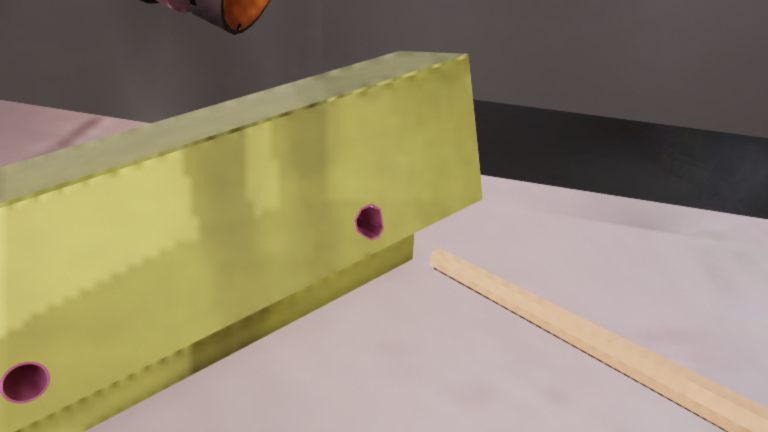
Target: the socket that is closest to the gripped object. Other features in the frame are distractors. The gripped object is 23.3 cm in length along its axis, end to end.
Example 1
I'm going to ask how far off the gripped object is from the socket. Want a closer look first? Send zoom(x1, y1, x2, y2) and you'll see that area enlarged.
zoom(320, 110, 560, 350)
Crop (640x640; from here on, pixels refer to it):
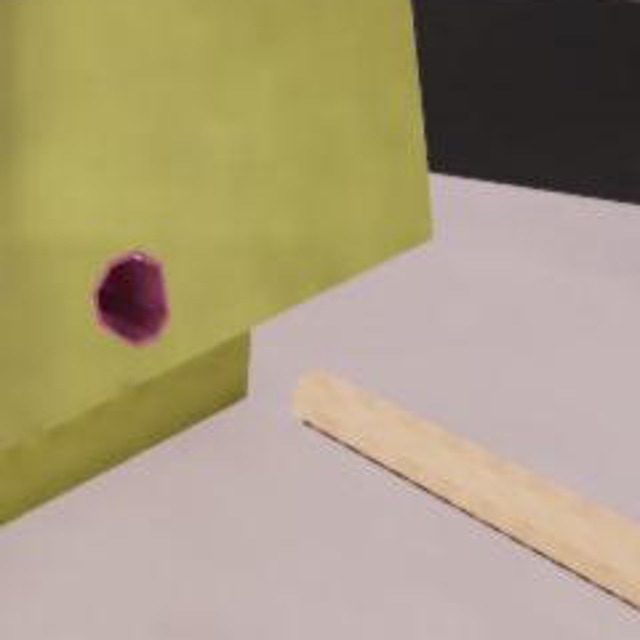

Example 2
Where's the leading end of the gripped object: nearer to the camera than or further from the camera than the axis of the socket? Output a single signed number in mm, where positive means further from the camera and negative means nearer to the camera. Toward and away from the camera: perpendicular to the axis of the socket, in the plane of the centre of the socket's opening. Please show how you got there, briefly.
Leading end at (310, 399), socket at (131, 302)
Gap along the axis ≈ 20.4 mm
Pushed straight in, it lands at (160, 336)
Its miss has a component of 39.7 px further from the camera
Scale that way ≈ 8.48 px/mm
Offset = 39.7 / 8.48 = 4.7 mm
Answer: +4.7

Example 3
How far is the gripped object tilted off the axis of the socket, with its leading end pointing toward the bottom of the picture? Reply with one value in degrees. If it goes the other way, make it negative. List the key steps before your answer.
Leading end at (310, 399)
20 mm back along its center line: (493, 495)
If it were straight, that would be at (496, 478)
The difference has a component of 17.6 px toward the bottom of the picture
At about 13.79 px/mm, that's 17.6 / 13.79 = 1.3 mm
Its rear end leans asin(1.3 / 20) = 4° that way, so its leading end points toward the top of the picture
Answer: -4
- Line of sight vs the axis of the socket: 39°
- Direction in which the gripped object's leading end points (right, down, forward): [-0.60, -0.30, 0.74]
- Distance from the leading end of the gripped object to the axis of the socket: 5.0 mm
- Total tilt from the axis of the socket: 4°
